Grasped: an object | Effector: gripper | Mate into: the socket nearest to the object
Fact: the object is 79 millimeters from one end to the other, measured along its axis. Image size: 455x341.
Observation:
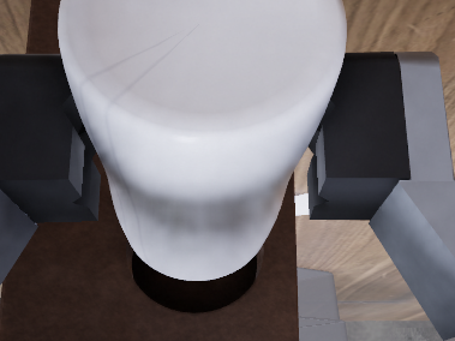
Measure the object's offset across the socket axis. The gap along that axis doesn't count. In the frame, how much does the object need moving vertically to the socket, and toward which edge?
3.4 mm, toward the bottom edge
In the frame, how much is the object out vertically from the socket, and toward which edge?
3.4 mm, toward the top edge
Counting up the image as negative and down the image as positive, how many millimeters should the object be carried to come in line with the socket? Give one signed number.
+3.4 mm
